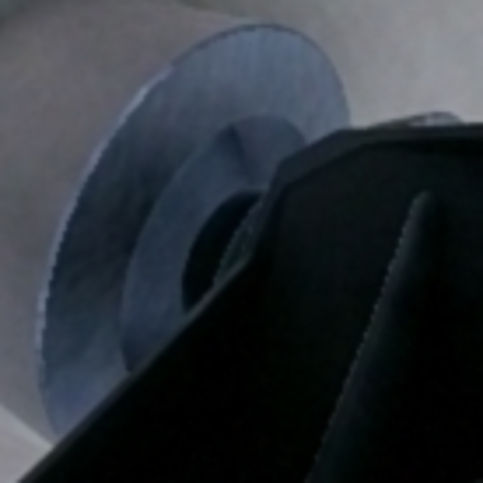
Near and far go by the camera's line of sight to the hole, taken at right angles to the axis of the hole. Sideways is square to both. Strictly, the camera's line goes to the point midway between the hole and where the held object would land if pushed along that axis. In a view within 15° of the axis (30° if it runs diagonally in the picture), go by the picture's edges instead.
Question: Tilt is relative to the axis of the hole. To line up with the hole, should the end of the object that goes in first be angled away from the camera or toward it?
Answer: toward
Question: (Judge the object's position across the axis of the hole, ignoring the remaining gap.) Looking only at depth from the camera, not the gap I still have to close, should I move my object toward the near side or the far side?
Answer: Toward the far side.
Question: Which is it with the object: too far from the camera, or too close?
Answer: Too close to the camera, 5.3 mm.
